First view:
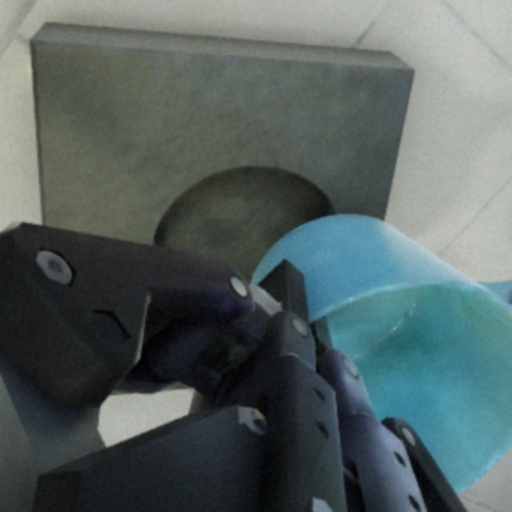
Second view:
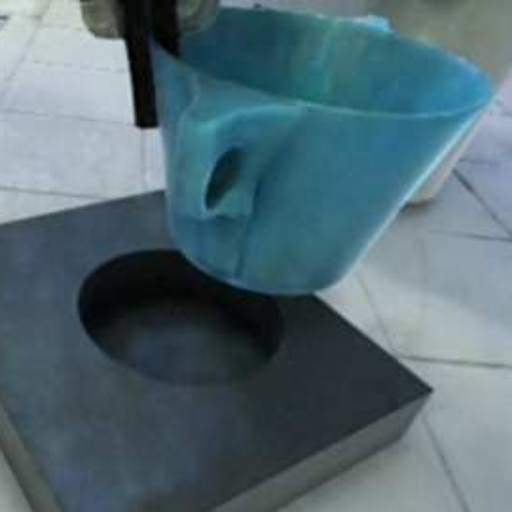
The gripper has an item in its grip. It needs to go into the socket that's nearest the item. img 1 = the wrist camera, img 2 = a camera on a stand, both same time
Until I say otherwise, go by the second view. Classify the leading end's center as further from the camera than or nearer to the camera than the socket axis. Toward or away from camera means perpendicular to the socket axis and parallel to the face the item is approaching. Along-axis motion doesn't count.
Further
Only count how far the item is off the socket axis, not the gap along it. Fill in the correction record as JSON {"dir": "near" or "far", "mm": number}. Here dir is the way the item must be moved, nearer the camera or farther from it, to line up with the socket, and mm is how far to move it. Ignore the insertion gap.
{"dir": "near", "mm": 20.3}
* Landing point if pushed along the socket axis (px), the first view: [319, 253]
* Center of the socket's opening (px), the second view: [180, 308]
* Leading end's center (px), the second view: [259, 241]
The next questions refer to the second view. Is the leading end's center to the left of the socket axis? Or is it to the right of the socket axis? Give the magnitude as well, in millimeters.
21.7 mm right
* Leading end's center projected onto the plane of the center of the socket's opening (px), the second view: [244, 290]
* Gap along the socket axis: 23.4 mm
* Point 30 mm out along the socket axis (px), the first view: [261, 297]
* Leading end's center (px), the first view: [333, 287]
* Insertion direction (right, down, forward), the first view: [-0.25, -0.42, 0.87]
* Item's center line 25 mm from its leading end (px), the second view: [277, 179]
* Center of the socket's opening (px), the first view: [250, 251]
